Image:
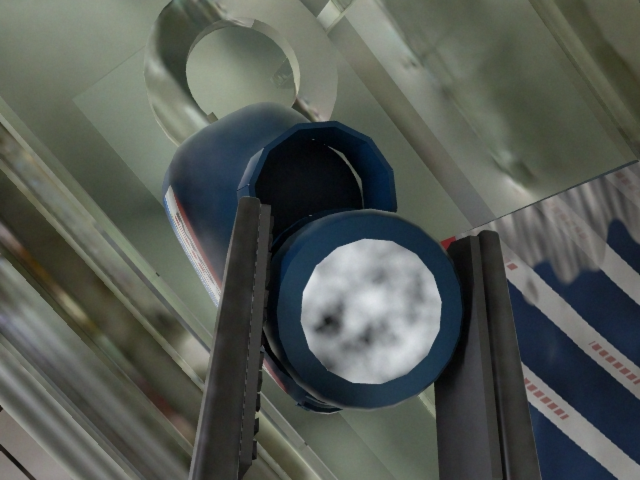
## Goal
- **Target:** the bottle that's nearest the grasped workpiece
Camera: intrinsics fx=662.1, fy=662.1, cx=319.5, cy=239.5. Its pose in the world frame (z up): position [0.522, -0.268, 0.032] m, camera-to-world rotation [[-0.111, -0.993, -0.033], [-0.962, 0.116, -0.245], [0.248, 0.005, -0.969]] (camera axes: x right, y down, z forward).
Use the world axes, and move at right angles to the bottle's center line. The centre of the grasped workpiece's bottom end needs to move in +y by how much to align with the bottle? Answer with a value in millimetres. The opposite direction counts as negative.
+0.4
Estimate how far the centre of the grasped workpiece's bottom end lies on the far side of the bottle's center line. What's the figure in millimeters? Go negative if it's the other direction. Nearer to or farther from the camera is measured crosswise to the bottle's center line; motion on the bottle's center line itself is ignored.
+4.6
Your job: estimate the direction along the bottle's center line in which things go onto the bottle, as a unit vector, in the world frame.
[0.00, 0.00, -1.00]
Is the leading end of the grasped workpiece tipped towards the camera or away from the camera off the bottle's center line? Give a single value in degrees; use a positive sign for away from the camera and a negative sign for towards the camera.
+3
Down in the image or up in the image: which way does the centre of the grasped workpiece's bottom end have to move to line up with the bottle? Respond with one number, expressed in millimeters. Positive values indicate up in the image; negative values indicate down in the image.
+23.5
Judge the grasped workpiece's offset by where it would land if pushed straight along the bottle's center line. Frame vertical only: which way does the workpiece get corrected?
Toward the top
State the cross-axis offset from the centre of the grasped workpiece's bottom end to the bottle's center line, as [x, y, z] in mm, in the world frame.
[24.0, 0.4, 0.0]
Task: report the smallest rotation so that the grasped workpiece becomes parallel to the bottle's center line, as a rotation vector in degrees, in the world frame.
[3, -1, 0]
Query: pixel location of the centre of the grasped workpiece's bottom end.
(343, 300)
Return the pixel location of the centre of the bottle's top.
(325, 197)
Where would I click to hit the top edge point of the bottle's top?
(330, 120)
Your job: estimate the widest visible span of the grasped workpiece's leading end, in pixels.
184
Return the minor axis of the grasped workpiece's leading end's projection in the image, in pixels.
178
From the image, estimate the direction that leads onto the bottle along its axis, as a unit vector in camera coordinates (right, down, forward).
[-0.25, 0.00, 0.97]
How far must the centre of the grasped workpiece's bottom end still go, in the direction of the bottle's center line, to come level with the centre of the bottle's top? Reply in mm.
4.4 mm
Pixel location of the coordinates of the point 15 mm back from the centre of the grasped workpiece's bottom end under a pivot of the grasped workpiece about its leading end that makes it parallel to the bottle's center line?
(363, 307)
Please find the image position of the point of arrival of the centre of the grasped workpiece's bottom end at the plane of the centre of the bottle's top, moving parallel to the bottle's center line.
(337, 298)
